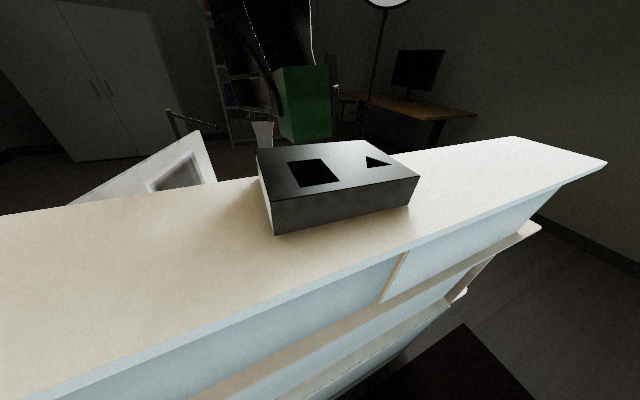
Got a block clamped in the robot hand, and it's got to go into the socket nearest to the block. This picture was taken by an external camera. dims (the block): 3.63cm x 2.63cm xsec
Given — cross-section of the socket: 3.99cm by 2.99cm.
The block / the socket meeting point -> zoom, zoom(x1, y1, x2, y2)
zoom(220, 50, 400, 230)
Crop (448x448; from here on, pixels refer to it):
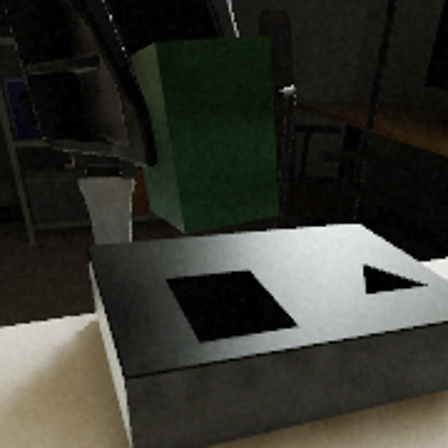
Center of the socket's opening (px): (227,301)
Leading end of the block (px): (209,212)
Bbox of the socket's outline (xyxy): [164, 269, 299, 342]
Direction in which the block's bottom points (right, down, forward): [0.09, 0.85, 0.52]
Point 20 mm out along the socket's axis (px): (230,238)
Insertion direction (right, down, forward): [-0.06, 0.80, 0.60]
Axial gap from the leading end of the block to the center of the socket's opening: 25 mm
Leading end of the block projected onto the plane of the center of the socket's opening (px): (209,290)

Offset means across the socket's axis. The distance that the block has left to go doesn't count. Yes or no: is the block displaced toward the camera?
No

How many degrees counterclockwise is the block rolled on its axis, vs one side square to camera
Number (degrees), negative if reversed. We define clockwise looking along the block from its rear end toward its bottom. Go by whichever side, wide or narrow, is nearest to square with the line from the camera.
18.3

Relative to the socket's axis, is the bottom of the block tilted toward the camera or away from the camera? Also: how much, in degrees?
Toward, 6.2 deg

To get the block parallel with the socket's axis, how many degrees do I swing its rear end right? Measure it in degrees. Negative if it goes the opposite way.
8.2

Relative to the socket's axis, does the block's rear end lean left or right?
Left

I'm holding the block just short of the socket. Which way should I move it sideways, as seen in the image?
Right.

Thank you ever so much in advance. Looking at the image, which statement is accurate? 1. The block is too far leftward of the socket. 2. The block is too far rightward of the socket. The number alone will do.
1
